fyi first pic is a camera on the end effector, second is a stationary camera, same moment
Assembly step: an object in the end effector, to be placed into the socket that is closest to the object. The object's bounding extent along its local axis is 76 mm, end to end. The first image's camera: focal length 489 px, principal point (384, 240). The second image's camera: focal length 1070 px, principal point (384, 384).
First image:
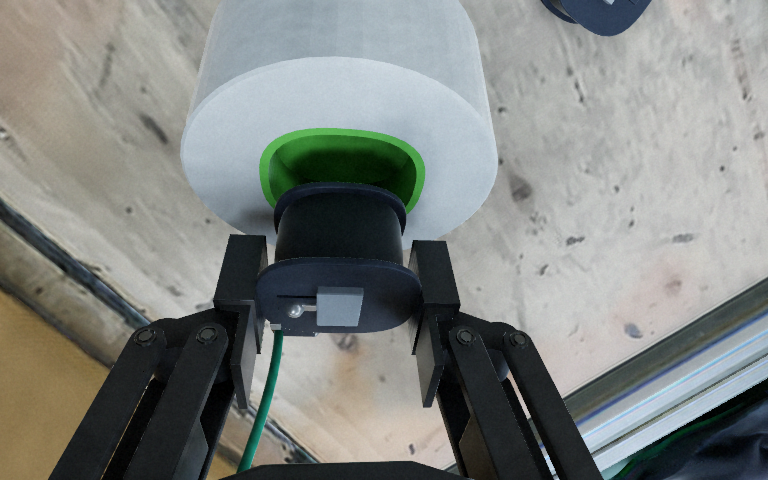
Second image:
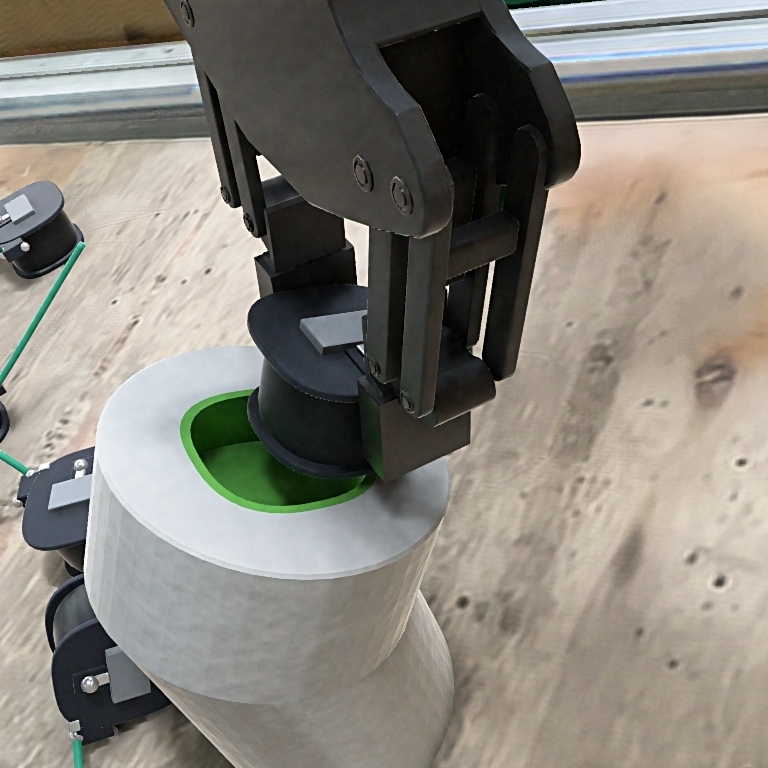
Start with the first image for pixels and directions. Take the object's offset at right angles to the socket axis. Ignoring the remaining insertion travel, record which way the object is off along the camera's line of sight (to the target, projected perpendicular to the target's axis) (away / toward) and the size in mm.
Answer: Away, 10.6 mm
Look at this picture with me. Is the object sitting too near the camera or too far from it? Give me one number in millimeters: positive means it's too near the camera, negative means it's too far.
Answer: -10.6 mm
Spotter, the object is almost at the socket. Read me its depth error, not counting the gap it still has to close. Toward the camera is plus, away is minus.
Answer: -10.6 mm
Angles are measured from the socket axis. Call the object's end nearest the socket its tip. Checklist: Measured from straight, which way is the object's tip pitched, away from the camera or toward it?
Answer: The tip is pitched 2° away from the camera.
